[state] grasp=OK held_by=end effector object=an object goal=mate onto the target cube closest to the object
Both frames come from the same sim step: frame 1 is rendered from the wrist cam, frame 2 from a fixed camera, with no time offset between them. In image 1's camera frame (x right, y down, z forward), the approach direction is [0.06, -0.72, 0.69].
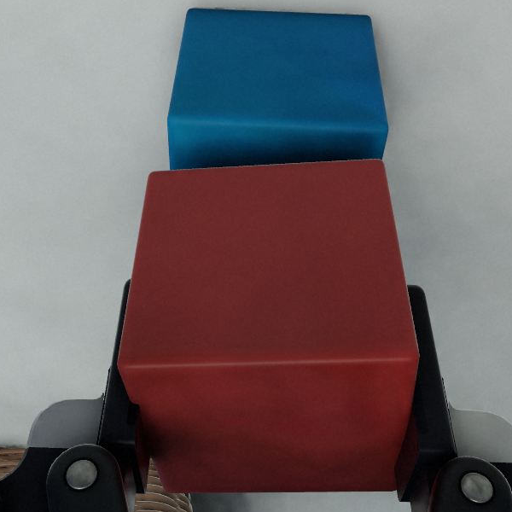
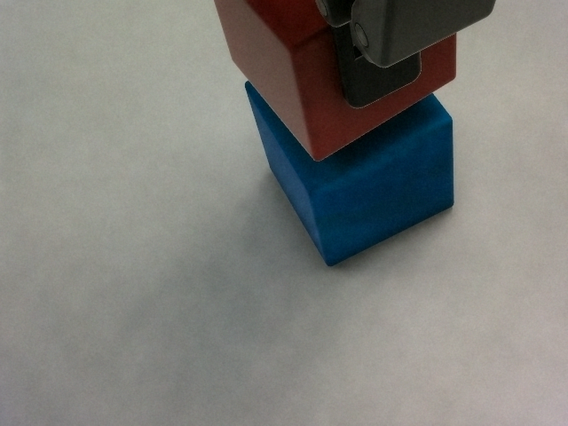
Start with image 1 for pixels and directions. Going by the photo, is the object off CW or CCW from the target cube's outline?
It's off 7° CCW.

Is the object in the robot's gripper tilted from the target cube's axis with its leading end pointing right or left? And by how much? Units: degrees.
1° left

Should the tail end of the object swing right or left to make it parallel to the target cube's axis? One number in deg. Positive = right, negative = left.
-1

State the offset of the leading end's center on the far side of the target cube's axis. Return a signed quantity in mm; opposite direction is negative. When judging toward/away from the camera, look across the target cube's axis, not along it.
-0.6

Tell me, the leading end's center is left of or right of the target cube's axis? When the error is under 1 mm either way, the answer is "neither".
neither
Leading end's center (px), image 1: (270, 242)
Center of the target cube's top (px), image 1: (271, 203)
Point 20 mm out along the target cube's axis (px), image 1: (270, 264)
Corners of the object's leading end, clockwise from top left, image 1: (147, 168), (384, 154), (374, 304), (181, 310)
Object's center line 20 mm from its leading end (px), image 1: (271, 310)
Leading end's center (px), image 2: (341, 69)
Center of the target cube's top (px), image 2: (344, 99)
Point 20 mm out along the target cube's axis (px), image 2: (336, 56)
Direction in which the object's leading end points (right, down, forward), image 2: [0.15, 0.51, 0.84]
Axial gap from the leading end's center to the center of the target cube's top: 13.5 mm
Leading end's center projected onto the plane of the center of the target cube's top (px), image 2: (345, 98)
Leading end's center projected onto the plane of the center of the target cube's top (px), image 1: (271, 201)
